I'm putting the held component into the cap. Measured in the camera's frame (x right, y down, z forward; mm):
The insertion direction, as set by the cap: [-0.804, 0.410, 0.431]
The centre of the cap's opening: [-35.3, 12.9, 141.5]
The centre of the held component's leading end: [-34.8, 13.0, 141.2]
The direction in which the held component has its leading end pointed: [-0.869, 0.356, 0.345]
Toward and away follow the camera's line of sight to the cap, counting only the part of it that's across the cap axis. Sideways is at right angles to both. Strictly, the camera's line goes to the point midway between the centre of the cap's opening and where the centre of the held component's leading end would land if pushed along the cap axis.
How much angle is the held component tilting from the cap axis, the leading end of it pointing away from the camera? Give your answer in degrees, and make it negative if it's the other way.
-5

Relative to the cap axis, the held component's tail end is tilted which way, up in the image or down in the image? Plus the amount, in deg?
Down, 5 deg

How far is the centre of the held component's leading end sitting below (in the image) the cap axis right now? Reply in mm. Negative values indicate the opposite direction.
0
